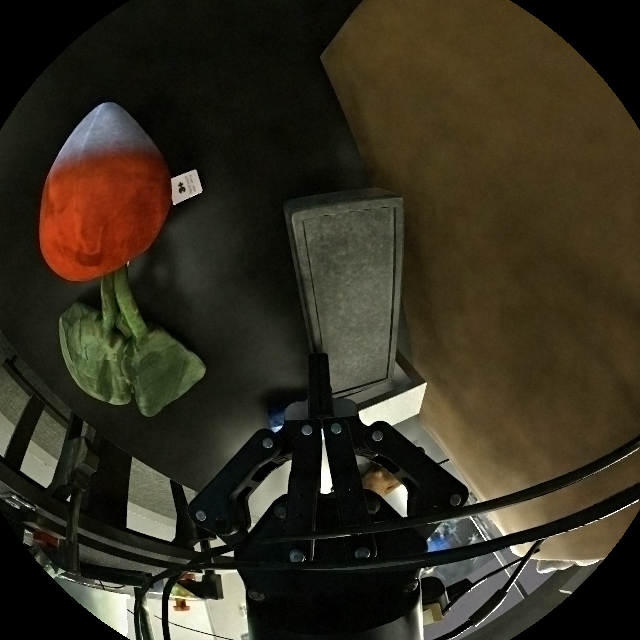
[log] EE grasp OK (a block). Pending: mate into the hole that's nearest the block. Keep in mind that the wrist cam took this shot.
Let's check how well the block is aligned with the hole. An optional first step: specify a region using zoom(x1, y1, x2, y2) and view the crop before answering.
zoom(130, 80, 500, 450)
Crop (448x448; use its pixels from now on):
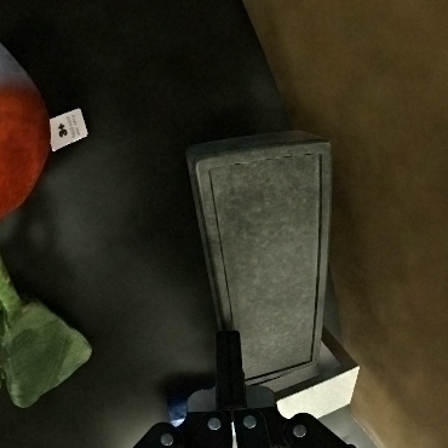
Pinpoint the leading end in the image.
(270, 360)
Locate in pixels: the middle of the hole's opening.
(293, 364)
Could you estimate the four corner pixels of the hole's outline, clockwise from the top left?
(246, 362), (318, 336), (341, 365), (264, 396)
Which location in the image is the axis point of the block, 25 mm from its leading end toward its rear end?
(269, 332)
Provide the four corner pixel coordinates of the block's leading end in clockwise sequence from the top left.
(225, 354), (300, 334), (317, 365), (235, 389)
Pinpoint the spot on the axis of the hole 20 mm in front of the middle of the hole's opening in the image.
(294, 342)
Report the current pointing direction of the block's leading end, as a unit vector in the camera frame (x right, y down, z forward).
[0.12, 0.79, 0.61]
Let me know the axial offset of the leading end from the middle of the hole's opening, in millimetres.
8.2
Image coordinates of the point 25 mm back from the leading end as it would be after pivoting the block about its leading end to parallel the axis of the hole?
(268, 330)
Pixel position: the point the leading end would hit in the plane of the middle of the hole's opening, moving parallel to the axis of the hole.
(270, 368)
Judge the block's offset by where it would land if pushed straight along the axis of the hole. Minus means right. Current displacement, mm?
14.8 mm
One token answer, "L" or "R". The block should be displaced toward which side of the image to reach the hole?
R
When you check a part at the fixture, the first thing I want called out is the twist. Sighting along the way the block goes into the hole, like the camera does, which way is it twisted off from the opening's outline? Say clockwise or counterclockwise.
clockwise
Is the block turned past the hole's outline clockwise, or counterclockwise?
clockwise
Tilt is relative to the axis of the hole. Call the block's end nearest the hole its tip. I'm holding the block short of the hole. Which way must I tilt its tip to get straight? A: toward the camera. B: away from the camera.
A
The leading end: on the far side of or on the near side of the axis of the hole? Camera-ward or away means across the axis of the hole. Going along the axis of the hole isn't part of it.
near side
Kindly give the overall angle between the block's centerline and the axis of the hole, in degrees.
3
